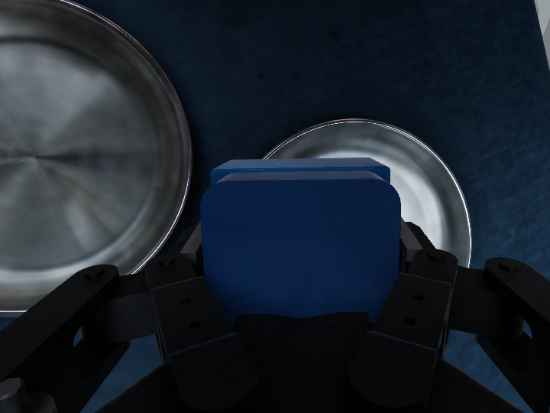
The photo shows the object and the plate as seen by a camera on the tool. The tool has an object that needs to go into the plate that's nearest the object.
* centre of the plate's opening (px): (356, 254)
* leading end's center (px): (301, 227)
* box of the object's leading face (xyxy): [228, 157, 371, 294]
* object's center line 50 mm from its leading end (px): (301, 270)
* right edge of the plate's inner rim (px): (468, 247)
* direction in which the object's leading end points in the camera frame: [0.00, -0.16, 0.99]
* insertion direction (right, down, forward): [-0.24, -0.06, 0.97]
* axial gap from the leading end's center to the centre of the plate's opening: 19 mm
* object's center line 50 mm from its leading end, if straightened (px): (338, 254)
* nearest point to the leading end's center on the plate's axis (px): (372, 263)
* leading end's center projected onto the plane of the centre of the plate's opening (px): (292, 221)

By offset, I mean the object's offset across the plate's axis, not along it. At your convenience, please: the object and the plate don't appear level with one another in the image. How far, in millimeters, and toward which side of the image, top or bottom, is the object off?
Toward the top, 18 mm

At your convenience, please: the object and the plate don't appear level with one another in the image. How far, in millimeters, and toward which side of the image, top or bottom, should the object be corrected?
Toward the bottom, 18 mm

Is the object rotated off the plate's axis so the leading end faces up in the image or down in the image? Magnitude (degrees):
up, 5°

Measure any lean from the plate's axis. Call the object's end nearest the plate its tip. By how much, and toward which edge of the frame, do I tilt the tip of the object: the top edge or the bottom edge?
5° toward the bottom edge

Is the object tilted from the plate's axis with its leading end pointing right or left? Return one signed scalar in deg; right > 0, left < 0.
+14
